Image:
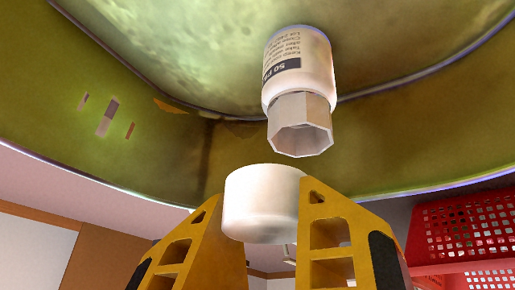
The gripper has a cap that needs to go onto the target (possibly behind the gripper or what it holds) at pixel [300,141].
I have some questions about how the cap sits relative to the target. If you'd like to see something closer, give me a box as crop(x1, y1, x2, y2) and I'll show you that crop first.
crop(130, 80, 340, 290)
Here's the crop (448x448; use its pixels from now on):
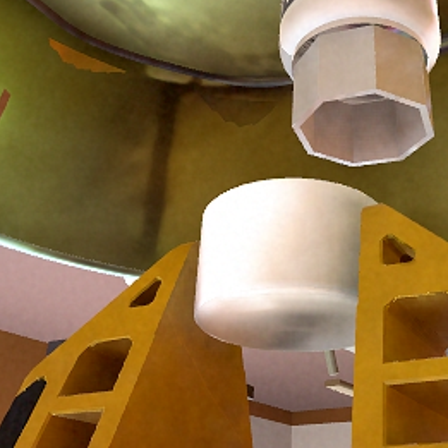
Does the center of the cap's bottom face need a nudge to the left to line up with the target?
no
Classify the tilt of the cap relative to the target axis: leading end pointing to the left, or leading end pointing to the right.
left
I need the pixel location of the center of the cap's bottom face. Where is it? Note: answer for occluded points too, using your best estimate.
[294, 222]
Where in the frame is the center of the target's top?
[363, 131]
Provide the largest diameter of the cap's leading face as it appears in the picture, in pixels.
184
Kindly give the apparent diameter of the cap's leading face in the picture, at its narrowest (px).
82
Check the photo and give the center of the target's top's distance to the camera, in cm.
13.4 cm
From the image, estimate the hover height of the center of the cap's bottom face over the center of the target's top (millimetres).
21
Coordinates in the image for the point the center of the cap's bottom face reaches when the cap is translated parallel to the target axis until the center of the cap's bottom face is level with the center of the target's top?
[297, 129]
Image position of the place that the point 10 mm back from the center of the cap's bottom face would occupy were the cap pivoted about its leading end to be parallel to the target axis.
[292, 273]
